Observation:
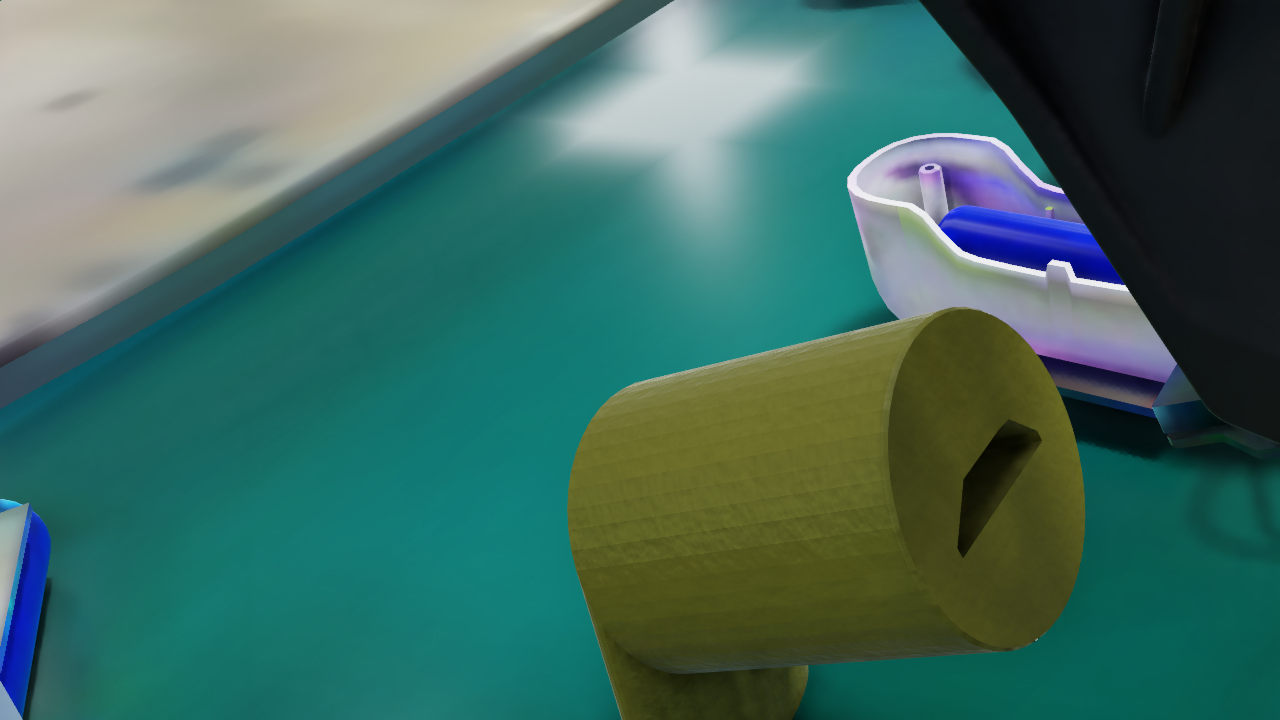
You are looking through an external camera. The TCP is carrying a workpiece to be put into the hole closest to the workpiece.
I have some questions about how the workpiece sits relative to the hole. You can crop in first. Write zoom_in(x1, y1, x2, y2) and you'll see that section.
zoom_in(810, 160, 1280, 630)
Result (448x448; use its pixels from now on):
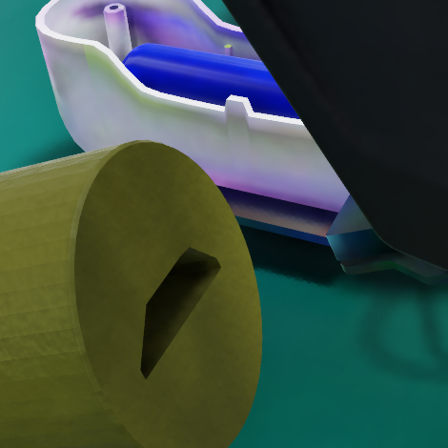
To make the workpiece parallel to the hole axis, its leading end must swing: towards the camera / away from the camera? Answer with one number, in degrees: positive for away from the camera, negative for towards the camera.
1
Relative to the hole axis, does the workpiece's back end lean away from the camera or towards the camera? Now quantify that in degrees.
away, 1°
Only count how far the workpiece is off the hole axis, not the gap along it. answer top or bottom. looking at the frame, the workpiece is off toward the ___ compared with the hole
top
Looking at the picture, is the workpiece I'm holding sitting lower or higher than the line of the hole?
higher
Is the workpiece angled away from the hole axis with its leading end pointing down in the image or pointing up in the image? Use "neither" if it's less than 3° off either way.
neither
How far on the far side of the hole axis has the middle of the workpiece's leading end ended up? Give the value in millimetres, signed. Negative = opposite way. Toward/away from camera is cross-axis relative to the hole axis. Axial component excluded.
5.9
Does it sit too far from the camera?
Yes.
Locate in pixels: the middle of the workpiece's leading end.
(345, 230)
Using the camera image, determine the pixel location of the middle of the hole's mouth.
(174, 301)
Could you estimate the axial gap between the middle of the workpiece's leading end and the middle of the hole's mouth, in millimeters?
19.1 mm
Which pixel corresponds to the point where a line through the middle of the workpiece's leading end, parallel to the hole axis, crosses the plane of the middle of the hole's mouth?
(195, 256)
